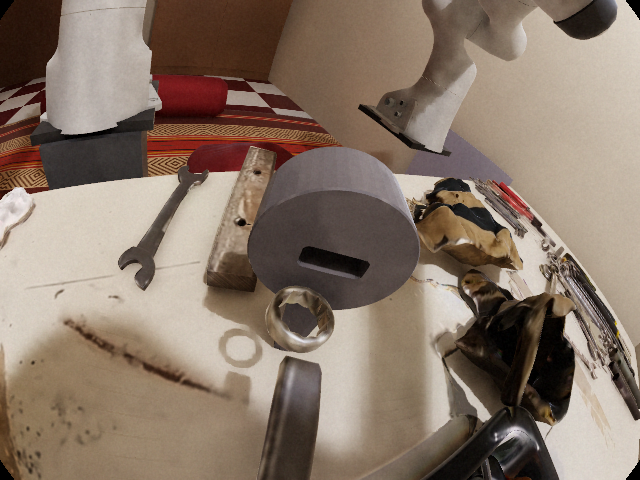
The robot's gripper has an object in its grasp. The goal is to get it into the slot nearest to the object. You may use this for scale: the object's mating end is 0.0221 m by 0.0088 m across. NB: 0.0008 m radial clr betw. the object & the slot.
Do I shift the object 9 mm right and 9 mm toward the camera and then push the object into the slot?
Not yet. Tilt the object's rear end 5 deg right, pivoting on its leading end. Turn it 5 deg counterclockwise, as seen from its rear end. Then make that move, and push it straight in.

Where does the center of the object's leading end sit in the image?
[305, 292]

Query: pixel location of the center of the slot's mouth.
[333, 264]

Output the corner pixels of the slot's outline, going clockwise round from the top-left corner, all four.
[304, 244], [372, 262], [359, 280], [295, 265]

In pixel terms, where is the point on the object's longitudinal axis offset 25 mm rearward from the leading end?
[292, 358]

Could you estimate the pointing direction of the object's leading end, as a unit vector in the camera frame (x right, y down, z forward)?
[0.12, -0.67, 0.73]

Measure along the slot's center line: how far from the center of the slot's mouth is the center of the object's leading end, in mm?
5 mm

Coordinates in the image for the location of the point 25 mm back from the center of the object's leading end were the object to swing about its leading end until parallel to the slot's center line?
[299, 358]

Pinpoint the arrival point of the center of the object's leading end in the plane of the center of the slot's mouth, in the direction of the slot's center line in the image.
[306, 280]

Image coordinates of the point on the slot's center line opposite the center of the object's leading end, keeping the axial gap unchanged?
[333, 276]
